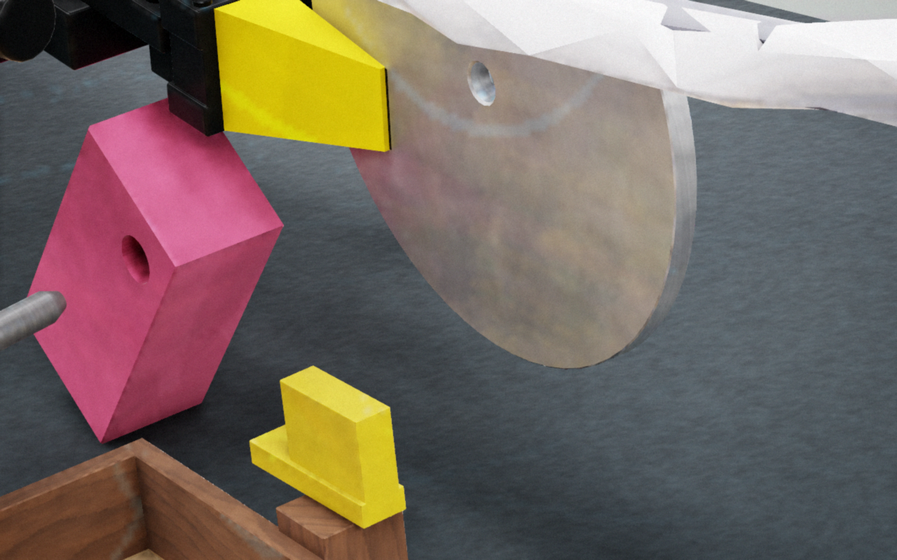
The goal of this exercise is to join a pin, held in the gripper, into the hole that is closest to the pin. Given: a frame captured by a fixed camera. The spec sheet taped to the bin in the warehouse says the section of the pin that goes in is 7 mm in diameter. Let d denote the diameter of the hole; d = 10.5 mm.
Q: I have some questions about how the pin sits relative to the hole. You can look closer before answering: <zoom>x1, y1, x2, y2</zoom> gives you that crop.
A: <zoom>0, 140, 270, 410</zoom>
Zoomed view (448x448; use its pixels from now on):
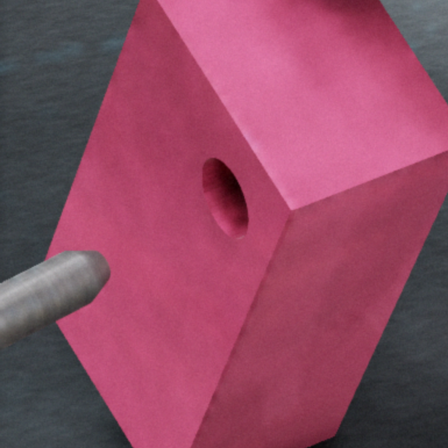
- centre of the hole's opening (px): (225, 198)
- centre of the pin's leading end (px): (100, 265)
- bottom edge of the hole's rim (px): (240, 238)
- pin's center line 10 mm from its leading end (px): (38, 297)
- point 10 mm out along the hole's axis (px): (154, 225)
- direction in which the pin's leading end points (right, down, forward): [0.66, -0.37, 0.66]

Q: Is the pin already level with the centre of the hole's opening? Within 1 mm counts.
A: no
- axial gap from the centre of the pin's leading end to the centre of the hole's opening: 18 mm
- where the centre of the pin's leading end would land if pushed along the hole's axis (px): (226, 216)
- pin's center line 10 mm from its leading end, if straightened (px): (27, 293)

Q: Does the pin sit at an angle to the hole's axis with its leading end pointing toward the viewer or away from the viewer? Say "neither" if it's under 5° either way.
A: away

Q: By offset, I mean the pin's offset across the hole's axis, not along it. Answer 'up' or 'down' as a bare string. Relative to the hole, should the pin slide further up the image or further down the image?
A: up

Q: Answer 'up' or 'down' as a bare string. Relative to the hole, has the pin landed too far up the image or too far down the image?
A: down

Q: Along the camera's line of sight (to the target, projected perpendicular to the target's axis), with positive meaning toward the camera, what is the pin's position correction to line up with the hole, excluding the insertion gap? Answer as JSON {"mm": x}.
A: {"mm": 2}

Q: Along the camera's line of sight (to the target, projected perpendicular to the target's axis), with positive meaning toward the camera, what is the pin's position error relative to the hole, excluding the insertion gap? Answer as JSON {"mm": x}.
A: {"mm": -2}
